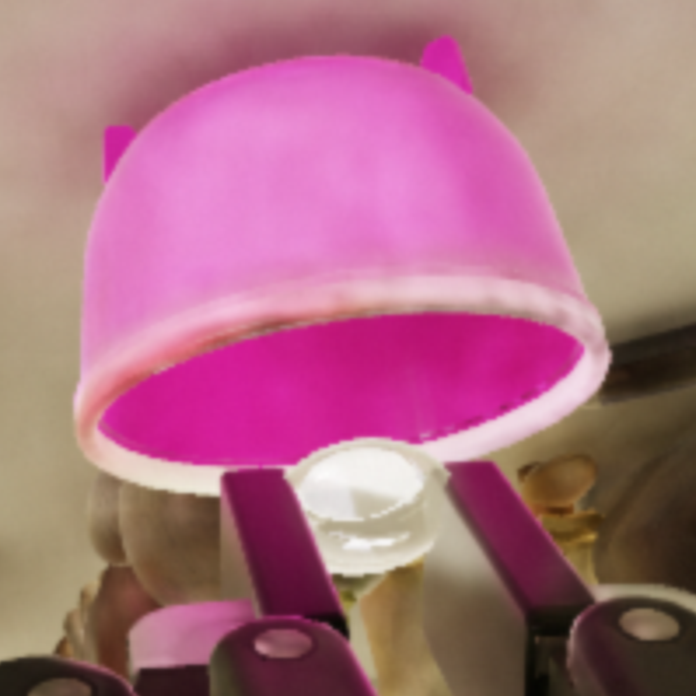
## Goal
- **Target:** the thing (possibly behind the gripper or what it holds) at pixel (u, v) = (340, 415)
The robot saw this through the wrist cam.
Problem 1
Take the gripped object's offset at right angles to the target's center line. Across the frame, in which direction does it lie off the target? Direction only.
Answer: right
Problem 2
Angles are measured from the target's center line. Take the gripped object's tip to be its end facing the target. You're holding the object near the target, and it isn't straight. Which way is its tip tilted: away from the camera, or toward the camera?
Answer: away
